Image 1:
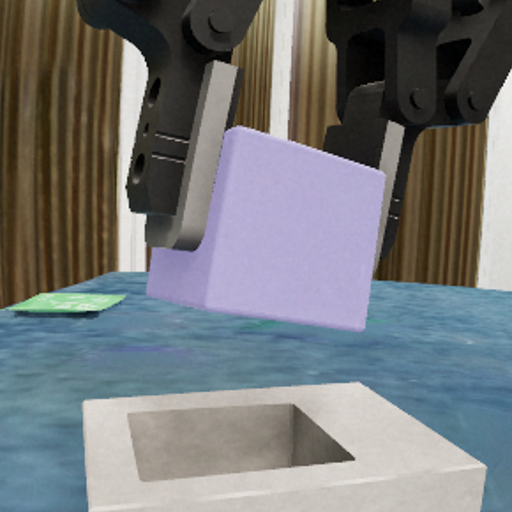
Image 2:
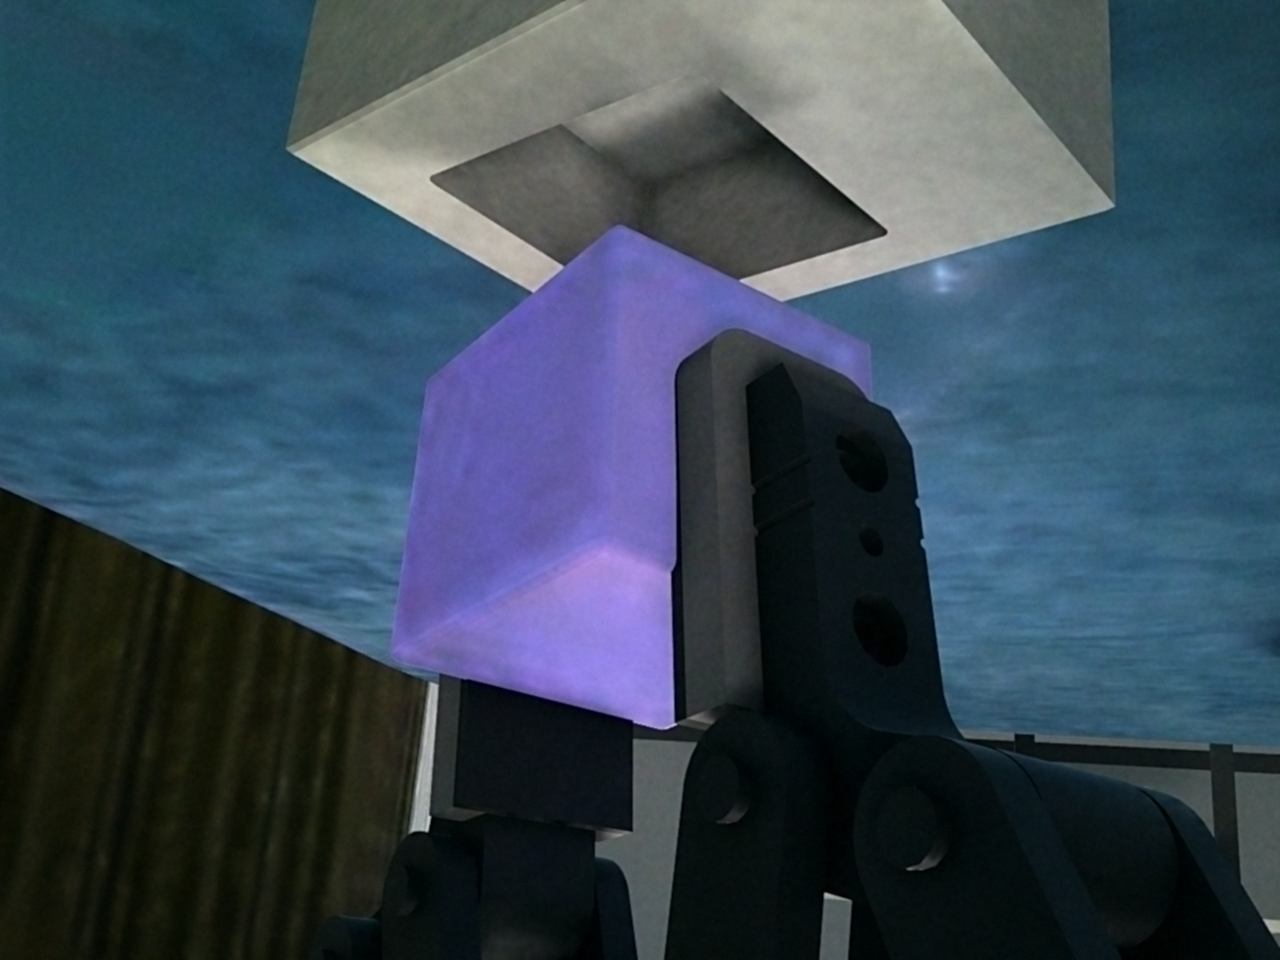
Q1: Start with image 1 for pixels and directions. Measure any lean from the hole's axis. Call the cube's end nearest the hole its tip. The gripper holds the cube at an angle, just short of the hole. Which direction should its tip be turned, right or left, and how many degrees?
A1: Right, 8 degrees

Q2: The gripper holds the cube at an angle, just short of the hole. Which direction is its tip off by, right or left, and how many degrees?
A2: Left, 8 degrees

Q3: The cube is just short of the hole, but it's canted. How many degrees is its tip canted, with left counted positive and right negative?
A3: +8°

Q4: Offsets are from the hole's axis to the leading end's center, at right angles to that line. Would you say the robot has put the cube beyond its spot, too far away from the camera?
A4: Yes

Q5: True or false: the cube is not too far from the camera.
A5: False

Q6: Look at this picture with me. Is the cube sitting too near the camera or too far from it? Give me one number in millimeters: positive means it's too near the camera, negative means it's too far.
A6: -8 mm

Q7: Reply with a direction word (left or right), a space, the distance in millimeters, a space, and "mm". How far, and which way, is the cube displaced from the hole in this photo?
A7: right 4 mm

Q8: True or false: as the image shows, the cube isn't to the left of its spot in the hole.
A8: True

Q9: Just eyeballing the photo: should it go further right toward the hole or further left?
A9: It should go further left.

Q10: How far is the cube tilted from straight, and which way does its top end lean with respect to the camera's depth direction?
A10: 7 degrees, top end away from the camera

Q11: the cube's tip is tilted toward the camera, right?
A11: yes
